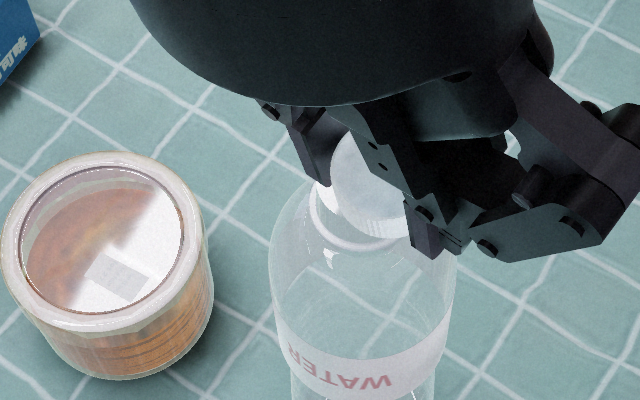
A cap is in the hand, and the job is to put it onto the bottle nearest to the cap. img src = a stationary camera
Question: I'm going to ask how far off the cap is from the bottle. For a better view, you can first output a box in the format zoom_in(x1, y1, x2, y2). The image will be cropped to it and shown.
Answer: zoom_in(260, 80, 510, 330)
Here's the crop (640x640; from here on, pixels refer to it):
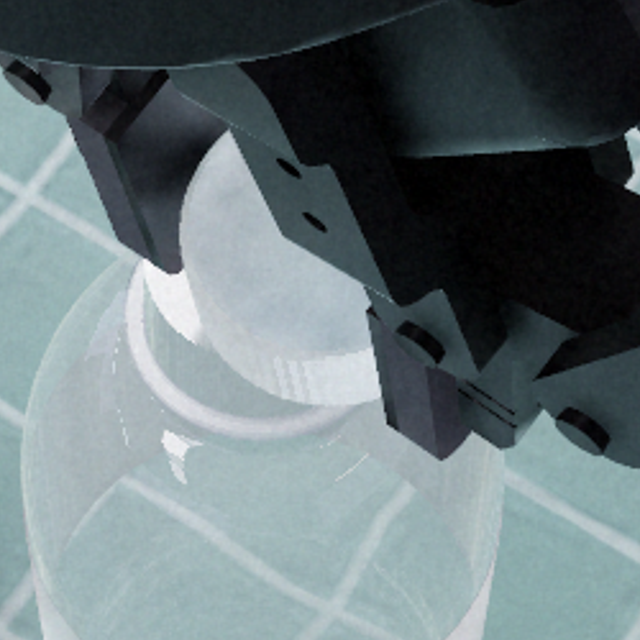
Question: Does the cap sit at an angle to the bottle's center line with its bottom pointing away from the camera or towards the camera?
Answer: away
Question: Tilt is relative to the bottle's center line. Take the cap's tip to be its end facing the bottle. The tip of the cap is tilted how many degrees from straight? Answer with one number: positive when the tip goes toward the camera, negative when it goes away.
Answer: -8°
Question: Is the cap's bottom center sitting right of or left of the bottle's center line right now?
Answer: right
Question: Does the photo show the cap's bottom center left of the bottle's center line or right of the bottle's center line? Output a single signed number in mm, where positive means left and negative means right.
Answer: -7.8
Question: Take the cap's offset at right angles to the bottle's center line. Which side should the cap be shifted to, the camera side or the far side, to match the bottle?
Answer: The far side, 4.6 mm.
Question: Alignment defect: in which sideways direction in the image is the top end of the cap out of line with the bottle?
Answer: Left
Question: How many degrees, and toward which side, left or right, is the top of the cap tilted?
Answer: 6 degrees, left
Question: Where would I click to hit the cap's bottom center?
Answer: (334, 270)
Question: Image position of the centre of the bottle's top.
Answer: (261, 254)
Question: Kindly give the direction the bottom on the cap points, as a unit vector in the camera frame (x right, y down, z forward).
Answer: [0.14, 0.35, 0.93]
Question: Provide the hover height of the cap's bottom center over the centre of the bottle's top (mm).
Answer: 4.8
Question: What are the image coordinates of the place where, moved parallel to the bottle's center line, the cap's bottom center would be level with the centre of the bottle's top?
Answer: (333, 292)
